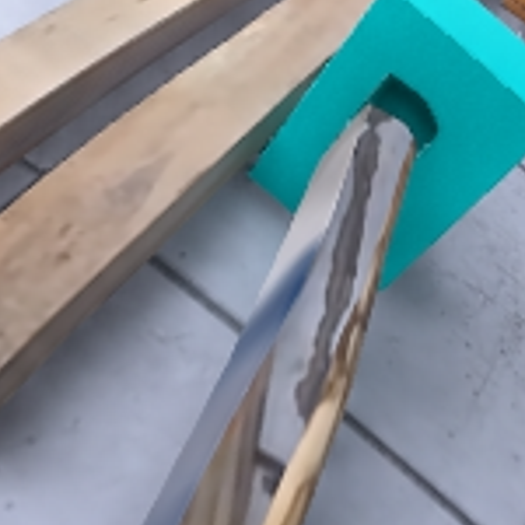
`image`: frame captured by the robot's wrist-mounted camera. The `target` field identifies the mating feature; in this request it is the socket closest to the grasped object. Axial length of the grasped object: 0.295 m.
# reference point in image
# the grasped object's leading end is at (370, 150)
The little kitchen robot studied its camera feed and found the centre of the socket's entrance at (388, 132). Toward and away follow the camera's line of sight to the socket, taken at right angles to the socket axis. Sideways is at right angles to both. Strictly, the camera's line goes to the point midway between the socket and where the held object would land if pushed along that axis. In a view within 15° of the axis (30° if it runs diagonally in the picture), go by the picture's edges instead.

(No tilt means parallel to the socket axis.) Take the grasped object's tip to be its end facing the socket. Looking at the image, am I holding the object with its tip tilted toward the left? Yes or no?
Yes

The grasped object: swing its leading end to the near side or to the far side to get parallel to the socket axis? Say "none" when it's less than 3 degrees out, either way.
far side

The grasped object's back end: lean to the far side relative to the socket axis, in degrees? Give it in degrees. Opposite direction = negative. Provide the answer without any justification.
7
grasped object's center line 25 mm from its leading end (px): (351, 204)
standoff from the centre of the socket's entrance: 14.9 mm
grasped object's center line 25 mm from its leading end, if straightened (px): (339, 187)
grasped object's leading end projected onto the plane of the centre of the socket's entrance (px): (387, 130)
